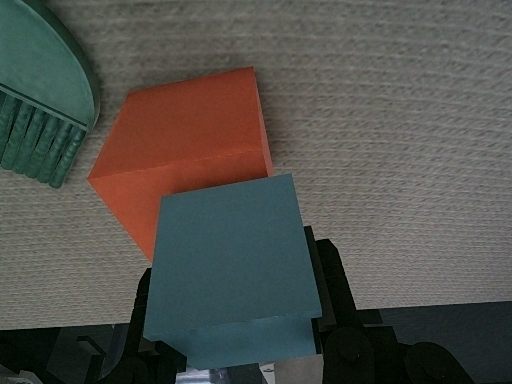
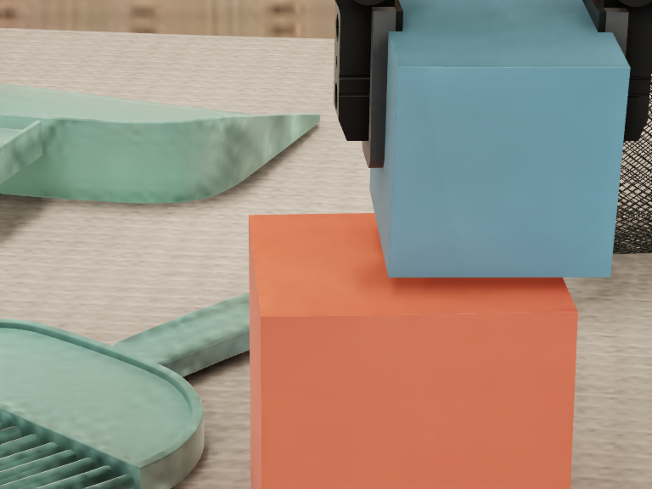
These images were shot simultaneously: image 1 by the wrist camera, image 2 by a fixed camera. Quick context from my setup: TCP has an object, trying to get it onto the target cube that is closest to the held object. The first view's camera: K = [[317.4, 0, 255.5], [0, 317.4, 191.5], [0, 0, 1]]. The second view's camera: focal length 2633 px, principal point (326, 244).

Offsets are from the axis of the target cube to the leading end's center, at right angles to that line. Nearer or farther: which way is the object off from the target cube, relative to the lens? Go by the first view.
Nearer
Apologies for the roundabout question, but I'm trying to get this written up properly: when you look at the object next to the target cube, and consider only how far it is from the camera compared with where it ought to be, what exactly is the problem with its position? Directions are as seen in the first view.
It's too close to the camera
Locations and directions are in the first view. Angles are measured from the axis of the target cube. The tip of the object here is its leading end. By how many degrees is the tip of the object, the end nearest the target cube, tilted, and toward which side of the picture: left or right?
2° to the left
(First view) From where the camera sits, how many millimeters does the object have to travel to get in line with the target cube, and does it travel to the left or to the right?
17.6 mm, to the left
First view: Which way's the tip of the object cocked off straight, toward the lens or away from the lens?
Toward
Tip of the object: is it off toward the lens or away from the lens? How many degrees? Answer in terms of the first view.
Toward the lens, 5°
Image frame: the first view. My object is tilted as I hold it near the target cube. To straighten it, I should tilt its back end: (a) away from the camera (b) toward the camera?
b
